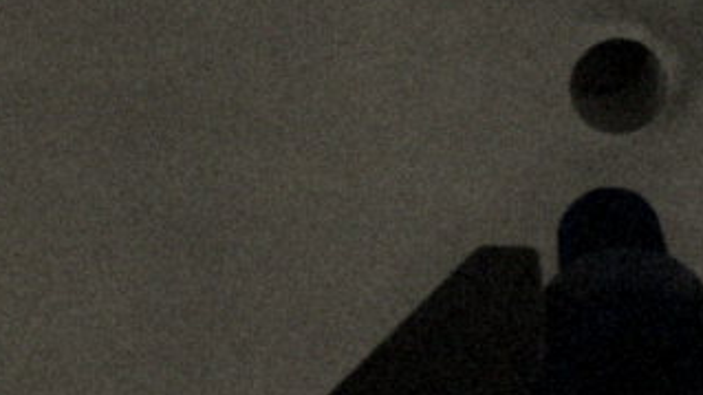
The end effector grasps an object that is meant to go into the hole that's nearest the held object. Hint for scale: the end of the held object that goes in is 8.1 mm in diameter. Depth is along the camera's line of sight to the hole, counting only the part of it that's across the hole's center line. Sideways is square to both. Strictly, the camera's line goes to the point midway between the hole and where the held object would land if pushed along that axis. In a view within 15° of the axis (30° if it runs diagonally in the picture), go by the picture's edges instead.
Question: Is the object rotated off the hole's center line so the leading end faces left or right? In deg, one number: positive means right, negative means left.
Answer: +2.9
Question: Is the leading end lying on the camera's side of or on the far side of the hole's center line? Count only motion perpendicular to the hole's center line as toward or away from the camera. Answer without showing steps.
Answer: Far side
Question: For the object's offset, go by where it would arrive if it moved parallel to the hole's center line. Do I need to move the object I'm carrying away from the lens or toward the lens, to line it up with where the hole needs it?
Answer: I need to move it toward the lens.
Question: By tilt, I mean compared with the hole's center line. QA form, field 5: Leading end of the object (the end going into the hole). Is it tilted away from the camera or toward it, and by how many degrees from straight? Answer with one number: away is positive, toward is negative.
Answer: 1.8°
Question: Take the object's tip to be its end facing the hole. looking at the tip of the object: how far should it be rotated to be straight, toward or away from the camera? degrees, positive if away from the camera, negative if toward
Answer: -1.8°
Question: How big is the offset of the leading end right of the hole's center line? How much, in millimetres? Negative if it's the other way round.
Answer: -5.3
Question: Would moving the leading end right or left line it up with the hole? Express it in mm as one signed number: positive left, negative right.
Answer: -5.3
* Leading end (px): (608, 234)
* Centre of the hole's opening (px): (619, 86)
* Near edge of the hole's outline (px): (602, 42)
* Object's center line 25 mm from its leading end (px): (628, 364)
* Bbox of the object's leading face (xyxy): [556, 184, 660, 283]
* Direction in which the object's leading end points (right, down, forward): [-0.03, -0.21, 0.98]
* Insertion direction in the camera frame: [-0.09, -0.22, 0.97]
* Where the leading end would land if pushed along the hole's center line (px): (578, 141)
